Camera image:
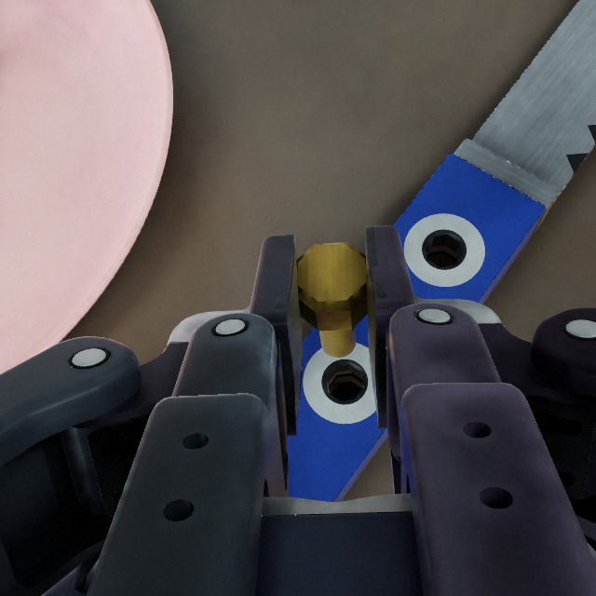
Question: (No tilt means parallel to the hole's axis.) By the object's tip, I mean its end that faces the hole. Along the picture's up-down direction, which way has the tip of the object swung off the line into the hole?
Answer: Downward
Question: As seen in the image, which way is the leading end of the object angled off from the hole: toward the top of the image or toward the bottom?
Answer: bottom
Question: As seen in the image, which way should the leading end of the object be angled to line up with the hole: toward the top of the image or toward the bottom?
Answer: top
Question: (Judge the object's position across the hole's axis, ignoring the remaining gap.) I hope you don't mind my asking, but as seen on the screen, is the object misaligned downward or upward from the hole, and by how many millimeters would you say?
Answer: Upward, 5 mm
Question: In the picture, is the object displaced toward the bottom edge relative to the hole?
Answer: No
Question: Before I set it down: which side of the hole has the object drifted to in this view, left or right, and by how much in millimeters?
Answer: Left, 1 millimeter
